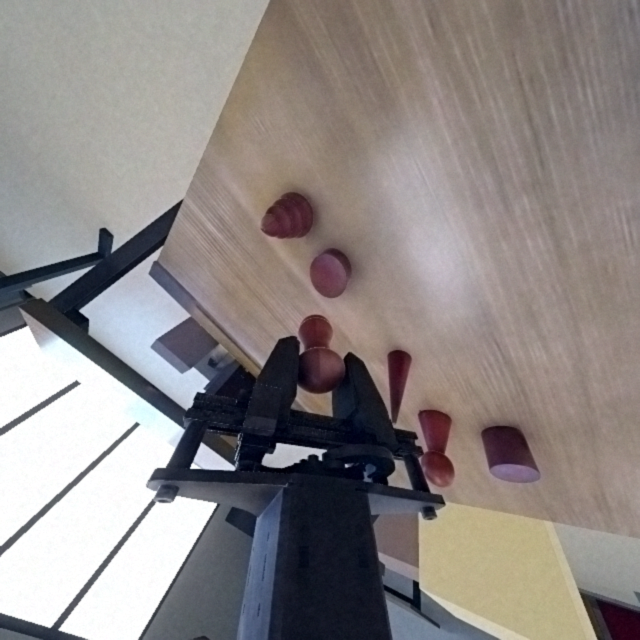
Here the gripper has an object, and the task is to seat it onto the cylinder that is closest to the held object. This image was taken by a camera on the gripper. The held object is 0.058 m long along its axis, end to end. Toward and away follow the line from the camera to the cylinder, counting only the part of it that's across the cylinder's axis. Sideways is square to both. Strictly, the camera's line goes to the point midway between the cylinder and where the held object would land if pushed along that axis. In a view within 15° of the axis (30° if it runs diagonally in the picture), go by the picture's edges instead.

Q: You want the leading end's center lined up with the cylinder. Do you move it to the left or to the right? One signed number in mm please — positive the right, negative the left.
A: -15
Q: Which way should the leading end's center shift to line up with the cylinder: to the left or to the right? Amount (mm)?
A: left, 15 mm
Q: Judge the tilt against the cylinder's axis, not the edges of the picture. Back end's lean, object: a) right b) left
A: a
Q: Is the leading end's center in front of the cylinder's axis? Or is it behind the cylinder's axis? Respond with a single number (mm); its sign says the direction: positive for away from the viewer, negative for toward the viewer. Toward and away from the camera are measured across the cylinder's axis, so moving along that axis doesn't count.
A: 14
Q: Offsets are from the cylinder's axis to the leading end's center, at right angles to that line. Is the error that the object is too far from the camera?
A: Yes
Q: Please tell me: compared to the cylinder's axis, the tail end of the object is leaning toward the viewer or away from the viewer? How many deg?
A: toward, 20°
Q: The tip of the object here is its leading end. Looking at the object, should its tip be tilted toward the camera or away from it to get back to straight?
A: toward
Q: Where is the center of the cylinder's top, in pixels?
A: [327, 277]
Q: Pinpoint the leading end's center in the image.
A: [315, 327]
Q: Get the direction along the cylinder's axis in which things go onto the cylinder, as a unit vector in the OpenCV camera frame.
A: [0.35, -0.57, 0.74]
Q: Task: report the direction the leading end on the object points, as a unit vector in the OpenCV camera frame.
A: [-0.07, -0.48, 0.88]
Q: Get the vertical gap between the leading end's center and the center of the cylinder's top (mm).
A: 45 mm
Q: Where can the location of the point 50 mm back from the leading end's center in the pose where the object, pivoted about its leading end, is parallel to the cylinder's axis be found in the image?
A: [282, 380]
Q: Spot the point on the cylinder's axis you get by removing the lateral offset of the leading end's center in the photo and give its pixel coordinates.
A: [306, 304]
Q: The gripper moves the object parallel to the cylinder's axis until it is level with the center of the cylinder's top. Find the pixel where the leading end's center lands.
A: [333, 298]
